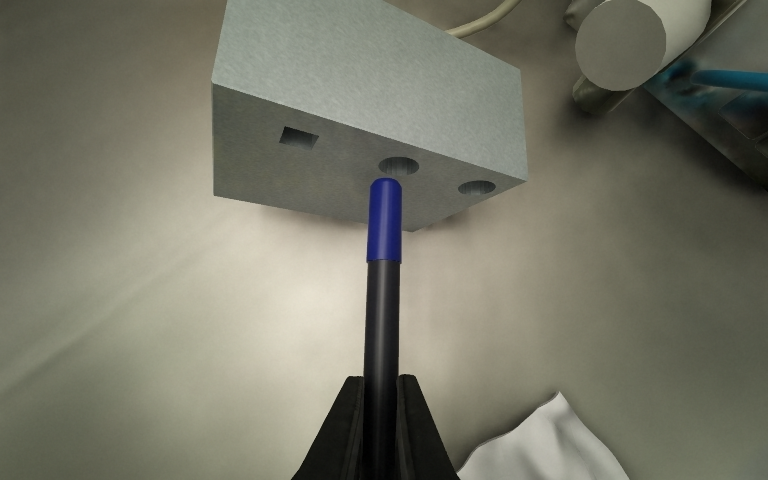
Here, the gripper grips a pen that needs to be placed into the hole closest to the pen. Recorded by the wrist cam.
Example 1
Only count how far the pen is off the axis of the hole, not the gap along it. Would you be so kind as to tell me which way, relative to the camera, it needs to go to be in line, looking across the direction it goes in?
Away from the camera
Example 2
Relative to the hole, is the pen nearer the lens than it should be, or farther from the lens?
Nearer
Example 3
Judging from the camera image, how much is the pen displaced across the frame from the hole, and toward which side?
4.3 mm toward the left
